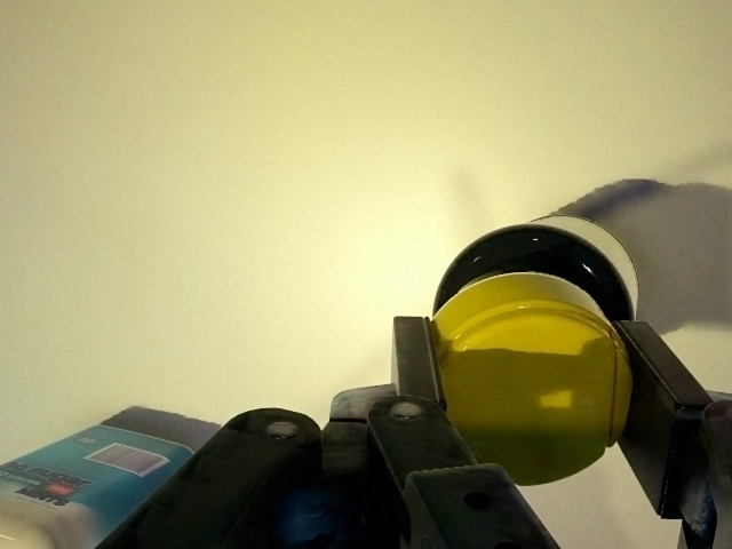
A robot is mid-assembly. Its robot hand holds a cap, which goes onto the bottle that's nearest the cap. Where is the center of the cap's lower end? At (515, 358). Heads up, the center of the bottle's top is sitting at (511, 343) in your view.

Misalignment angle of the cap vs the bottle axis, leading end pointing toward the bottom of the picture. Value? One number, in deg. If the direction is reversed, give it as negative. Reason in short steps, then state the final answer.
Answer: Leading end at (515, 358)
10 mm back along its center line: (524, 386)
If it were straight, that would be at (507, 368)
The difference has a component of 18.1 px toward the bottom of the picture
At about 5.08 px/mm, that's 18.1 / 5.08 = 3.6 mm
Its rear end leans asin(3.6 / 10) = 21° that way, so its leading end points toward the top of the picture
Answer: -21

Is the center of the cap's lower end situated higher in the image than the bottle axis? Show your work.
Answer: Leading end at (515, 358), bottle at (511, 343)
Gap along the axis ≈ 9.9 mm
Pushed straight on, it lands at (522, 350)
Its miss has a component of 5.7 px toward the bottom of the picture
Scale that way ≈ 4.56 px/mm
Offset = 5.7 / 4.56 = 1.3 mm
Answer: No

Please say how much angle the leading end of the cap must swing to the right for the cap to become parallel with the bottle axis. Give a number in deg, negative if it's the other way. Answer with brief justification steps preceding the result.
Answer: Leading end at (515, 358)
10 mm back along its center line: (524, 386)
If it were straight, that would be at (507, 368)
The difference has a component of 16.6 px to the right
At about 5.2 px/mm, that's 16.6 / 5.2 = 3.2 mm
Its rear end leans asin(3.2 / 10) = 19° that way, so its leading end points to the left
Answer: 19

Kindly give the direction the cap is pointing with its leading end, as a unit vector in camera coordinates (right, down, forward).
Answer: [-0.02, -0.45, 0.89]

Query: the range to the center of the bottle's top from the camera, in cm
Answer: 18.3 cm

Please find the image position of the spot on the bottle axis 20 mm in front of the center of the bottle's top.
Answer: (495, 361)

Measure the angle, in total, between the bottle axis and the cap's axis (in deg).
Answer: 29°
